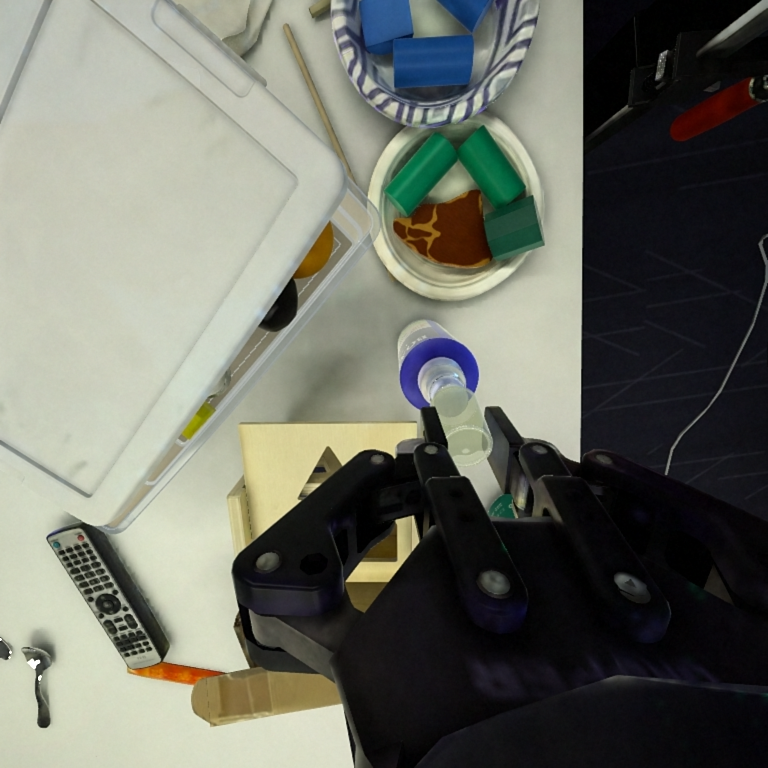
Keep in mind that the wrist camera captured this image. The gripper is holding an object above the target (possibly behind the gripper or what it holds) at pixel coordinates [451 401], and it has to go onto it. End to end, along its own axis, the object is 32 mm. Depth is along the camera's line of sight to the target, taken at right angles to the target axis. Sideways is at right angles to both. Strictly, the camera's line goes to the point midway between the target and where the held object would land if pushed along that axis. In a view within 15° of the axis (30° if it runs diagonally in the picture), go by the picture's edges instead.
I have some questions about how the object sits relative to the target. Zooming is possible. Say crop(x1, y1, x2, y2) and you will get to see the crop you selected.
crop(400, 350, 500, 450)
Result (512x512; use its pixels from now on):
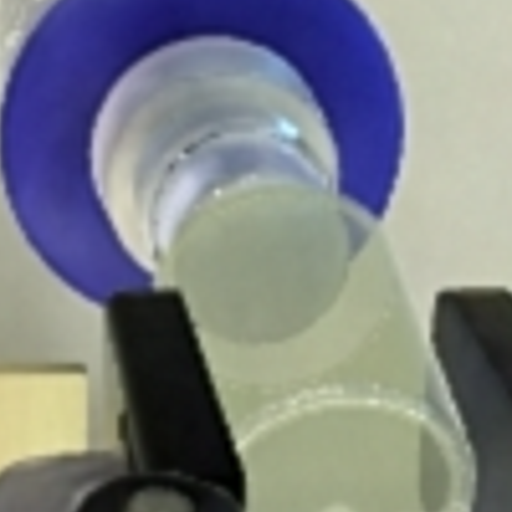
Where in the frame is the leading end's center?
x=275, y=291
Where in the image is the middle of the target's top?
x=261, y=261
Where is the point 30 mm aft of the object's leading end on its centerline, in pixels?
x=334, y=485
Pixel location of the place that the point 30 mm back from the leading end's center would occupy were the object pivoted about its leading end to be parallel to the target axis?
x=336, y=409
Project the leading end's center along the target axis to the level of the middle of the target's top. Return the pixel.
x=270, y=280
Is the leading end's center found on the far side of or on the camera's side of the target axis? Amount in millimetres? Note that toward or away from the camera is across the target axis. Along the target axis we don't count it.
far side, 2.2 mm
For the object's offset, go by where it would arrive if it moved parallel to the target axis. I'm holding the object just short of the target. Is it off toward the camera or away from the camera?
It's off away from the camera.
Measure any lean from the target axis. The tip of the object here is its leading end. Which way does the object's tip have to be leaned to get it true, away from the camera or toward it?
Away
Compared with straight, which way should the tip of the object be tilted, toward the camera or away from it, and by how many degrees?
Away from the camera, 12°
